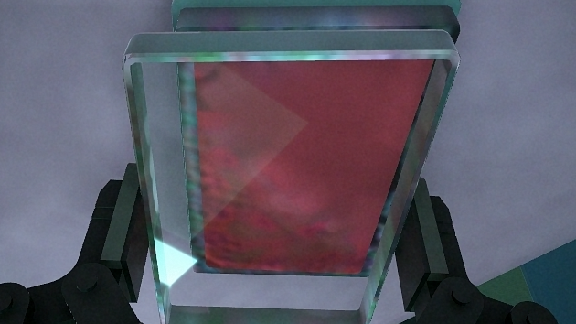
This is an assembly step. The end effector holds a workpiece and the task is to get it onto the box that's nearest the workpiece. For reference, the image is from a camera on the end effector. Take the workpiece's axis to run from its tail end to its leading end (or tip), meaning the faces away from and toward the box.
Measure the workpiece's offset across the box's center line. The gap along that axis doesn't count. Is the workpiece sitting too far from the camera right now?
No

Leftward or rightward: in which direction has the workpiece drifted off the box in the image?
Leftward

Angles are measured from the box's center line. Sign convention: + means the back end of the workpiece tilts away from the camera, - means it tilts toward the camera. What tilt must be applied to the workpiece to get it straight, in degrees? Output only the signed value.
+4.0
